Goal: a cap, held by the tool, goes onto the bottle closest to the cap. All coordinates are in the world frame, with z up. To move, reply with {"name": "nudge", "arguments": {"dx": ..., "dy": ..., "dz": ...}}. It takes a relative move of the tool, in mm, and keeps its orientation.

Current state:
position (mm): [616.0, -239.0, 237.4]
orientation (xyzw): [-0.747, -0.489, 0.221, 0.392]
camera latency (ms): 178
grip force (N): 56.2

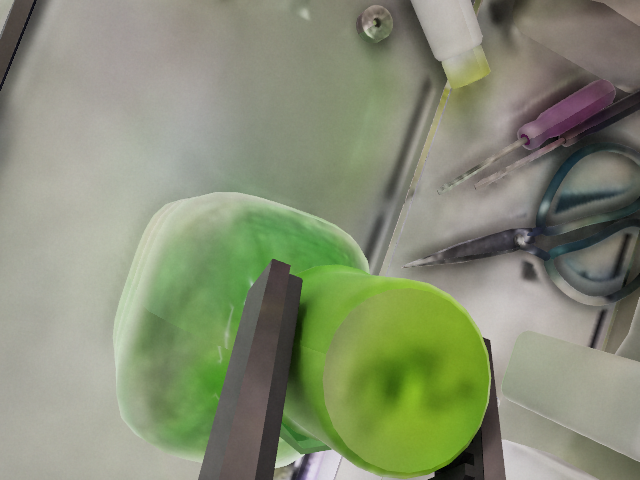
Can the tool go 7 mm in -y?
{"name": "nudge", "arguments": {"dx": 0.0, "dy": -7.0, "dz": 0.0}}

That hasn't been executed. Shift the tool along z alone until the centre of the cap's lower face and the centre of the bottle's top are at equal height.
{"name": "nudge", "arguments": {"dx": 0.0, "dy": 0.0, "dz": -21.9}}
